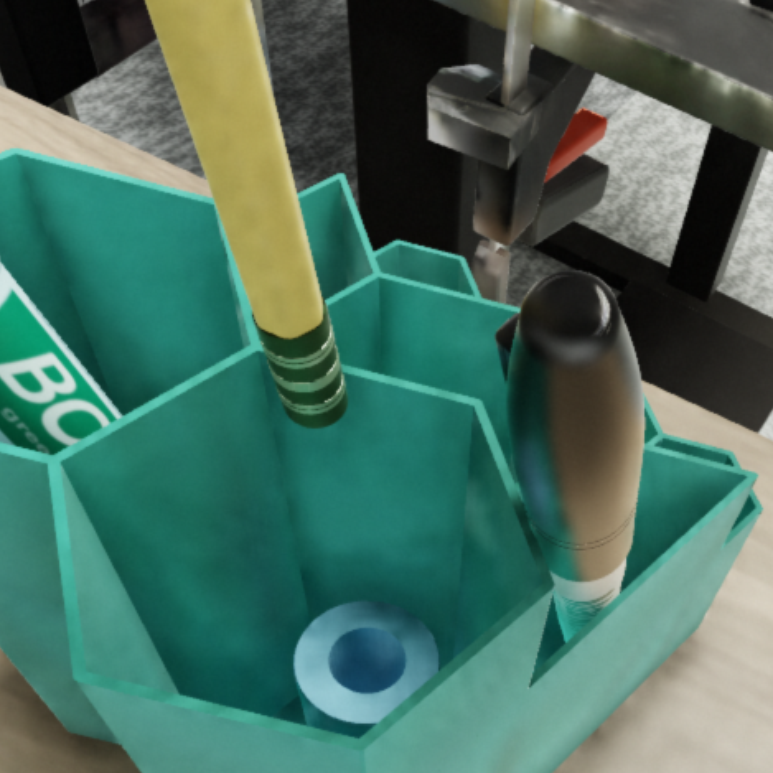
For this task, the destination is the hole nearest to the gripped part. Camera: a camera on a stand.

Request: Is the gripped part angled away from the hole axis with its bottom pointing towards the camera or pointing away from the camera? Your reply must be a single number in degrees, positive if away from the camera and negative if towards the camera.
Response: +8
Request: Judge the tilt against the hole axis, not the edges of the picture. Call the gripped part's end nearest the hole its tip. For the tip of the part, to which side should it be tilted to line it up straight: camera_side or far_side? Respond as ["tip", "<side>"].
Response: ["tip", "camera_side"]
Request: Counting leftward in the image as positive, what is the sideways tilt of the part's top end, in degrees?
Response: 6°
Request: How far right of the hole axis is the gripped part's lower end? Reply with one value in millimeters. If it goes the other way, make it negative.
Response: -3.0
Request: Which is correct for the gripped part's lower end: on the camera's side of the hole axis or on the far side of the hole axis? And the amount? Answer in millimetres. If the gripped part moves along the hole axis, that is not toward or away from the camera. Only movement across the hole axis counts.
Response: Far side, 7.4 mm
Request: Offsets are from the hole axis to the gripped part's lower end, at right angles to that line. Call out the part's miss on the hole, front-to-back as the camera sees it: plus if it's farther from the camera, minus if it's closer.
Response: +7.4 mm
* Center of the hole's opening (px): x=367, y=659
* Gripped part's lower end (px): x=316, y=403
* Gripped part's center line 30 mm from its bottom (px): x=250, y=176
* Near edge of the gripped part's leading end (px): x=319, y=430
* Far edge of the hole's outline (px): x=363, y=627
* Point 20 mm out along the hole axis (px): x=360, y=591
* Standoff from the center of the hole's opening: 49.2 mm
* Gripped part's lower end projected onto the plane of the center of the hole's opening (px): x=345, y=624
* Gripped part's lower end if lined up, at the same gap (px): x=346, y=448
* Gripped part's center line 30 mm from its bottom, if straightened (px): x=282, y=143
